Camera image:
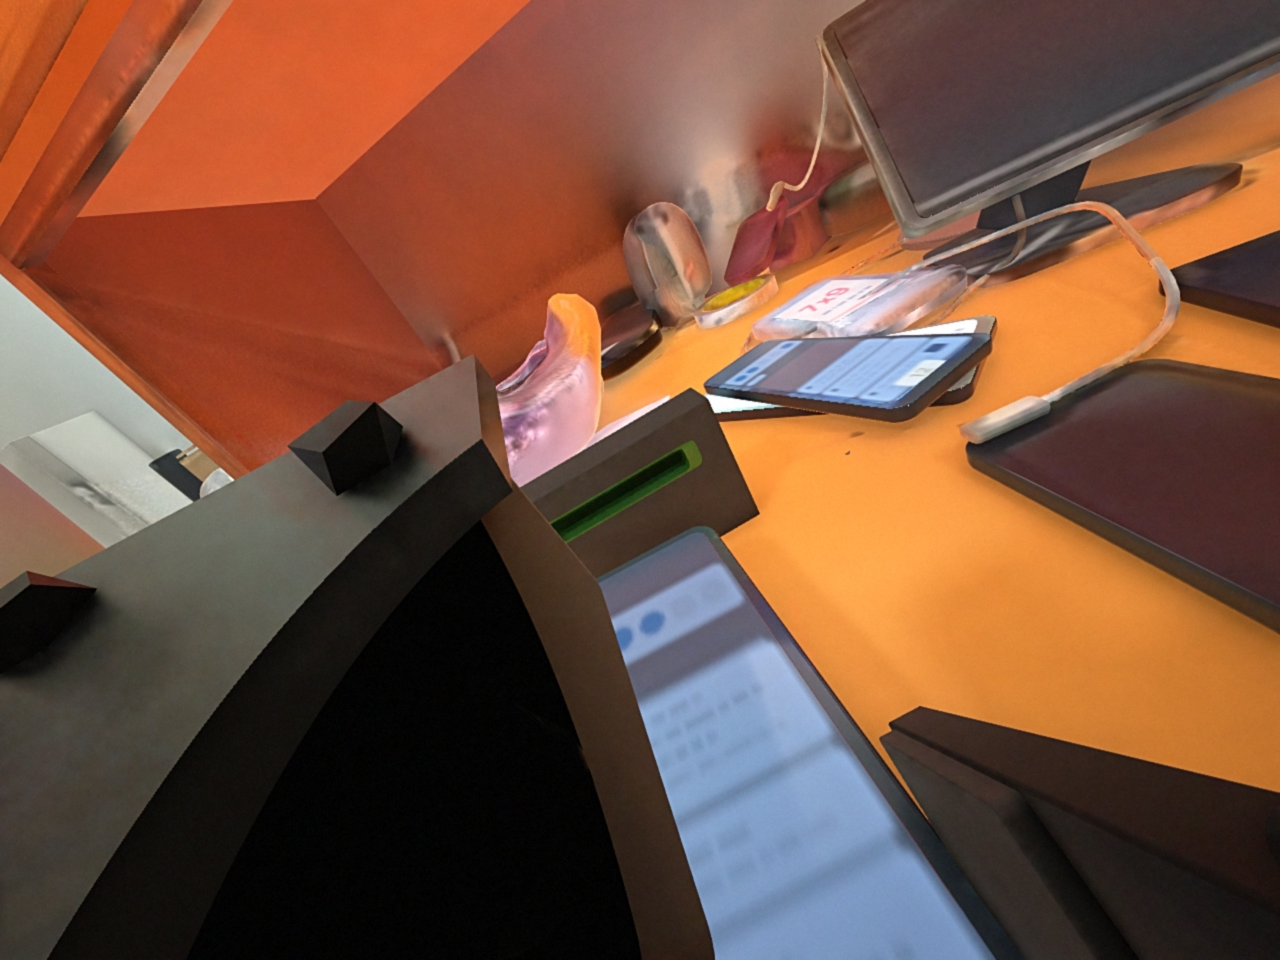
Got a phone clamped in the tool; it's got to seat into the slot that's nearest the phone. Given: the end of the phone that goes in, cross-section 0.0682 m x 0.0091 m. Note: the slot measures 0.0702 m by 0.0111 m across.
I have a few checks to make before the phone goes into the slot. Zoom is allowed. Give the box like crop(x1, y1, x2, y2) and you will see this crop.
crop(380, 180, 1160, 960)
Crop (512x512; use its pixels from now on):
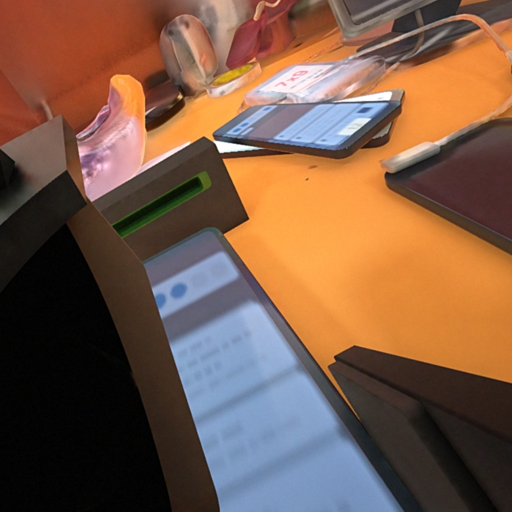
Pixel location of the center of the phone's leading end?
[166, 254]
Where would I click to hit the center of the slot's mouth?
[155, 209]
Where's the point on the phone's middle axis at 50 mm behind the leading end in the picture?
[189, 319]
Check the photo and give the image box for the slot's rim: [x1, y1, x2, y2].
[104, 175, 204, 241]
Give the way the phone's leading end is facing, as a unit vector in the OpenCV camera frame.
[-0.21, -0.40, 0.89]
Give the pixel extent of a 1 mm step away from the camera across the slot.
1.3
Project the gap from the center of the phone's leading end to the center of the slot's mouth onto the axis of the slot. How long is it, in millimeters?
29 mm
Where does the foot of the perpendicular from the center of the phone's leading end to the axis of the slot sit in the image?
[164, 231]
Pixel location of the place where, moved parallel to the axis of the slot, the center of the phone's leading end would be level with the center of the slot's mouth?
[157, 229]
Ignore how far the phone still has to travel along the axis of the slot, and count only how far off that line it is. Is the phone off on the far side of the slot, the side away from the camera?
Yes
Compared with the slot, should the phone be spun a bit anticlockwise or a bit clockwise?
anticlockwise
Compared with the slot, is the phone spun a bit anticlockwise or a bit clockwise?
clockwise
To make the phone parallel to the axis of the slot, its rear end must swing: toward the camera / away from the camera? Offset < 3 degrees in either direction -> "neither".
neither
